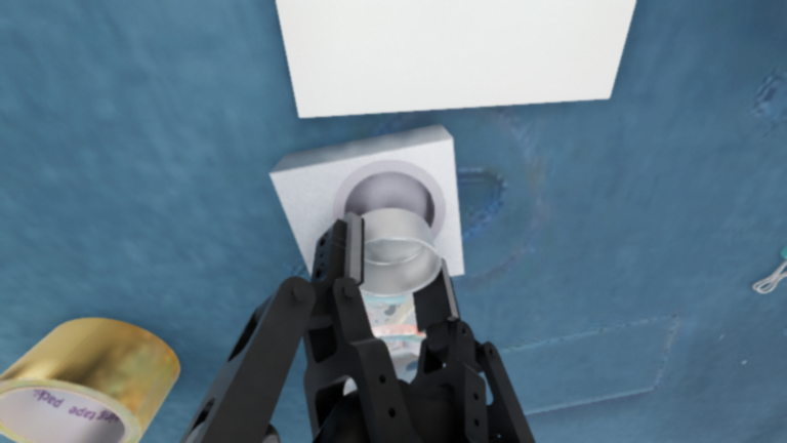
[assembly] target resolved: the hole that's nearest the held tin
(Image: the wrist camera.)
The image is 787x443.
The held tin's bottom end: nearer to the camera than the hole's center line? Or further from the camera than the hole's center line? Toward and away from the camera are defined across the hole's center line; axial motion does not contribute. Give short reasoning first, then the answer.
Leading end at [387, 238], hole at [389, 214]
Gap along the axis ≈ 7.2 mm
Pushed straight in, it lands at [387, 231]
Its miss has a component of 16.5 px further from the camera
Scale that way ≈ 1.57 px/mm
Offset = 16.5 / 1.57 = 10.5 mm
Final answer: further
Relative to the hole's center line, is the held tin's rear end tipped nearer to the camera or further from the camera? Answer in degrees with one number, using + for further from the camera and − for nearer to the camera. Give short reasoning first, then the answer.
If it were straight, the held tin would be seen about 32° from end-on
It's seen about 50° from end-on
Its rear end leans 50 - 32 = 18° further from the camera, so its leading end points nearer to the camera
Final answer: 18
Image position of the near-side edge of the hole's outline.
[386, 171]
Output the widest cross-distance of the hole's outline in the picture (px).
91 px
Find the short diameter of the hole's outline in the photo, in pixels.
80 px
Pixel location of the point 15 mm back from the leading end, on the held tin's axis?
[389, 260]
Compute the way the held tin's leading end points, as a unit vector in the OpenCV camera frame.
[-0.08, -0.72, 0.69]
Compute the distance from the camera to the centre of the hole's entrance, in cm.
16.6 cm
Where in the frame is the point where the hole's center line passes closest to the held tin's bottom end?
[390, 220]
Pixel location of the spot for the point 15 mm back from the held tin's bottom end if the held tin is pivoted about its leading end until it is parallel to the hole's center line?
[388, 253]
